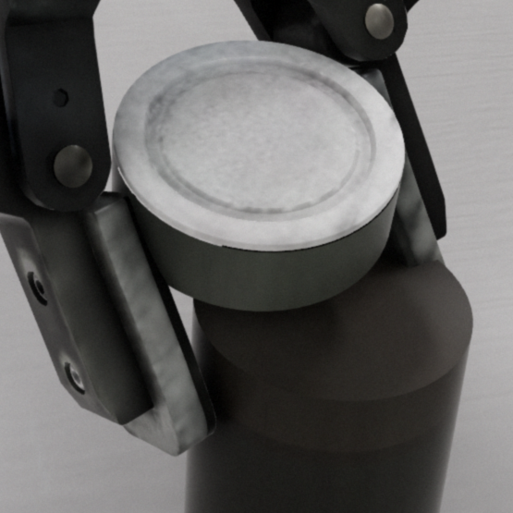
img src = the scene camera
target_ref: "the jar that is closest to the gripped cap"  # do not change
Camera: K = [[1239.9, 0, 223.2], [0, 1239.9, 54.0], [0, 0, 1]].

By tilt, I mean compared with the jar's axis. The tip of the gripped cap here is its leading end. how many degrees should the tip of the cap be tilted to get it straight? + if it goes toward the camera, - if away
+12°

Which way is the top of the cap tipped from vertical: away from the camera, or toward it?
toward

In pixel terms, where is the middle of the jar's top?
[332, 301]

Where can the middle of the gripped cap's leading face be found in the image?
[251, 198]

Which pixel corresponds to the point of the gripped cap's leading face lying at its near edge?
[236, 309]

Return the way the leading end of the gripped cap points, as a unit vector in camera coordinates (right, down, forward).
[-0.07, 0.76, 0.65]

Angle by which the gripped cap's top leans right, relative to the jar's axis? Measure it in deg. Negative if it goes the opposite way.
+2

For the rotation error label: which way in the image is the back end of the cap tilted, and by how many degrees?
Right, 2°

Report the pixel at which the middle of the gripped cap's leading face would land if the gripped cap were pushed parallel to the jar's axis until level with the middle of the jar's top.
[247, 267]

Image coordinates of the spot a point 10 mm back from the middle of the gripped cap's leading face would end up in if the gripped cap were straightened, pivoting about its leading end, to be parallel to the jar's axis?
[255, 139]

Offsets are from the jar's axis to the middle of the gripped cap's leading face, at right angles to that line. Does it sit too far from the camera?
Yes.
